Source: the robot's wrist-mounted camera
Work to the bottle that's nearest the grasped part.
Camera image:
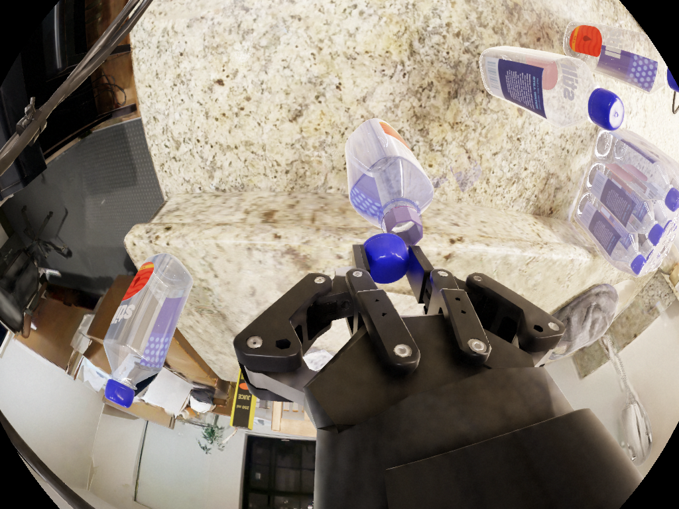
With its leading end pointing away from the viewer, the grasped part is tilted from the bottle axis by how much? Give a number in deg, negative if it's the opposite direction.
0

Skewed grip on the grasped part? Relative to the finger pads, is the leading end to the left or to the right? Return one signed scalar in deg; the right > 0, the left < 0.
0

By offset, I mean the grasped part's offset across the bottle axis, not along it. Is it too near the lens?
No

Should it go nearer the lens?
Yes

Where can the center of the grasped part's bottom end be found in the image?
[383, 249]

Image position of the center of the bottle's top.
[405, 234]

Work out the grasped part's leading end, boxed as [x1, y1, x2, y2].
[360, 231, 405, 265]

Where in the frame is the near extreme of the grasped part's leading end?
[378, 232]

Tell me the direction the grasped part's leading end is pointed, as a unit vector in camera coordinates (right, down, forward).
[-0.01, -0.69, 0.72]

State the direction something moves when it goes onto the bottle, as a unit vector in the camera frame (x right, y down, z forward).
[-0.01, -0.69, 0.72]

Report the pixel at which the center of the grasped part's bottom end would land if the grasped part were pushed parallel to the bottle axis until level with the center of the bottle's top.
[382, 244]
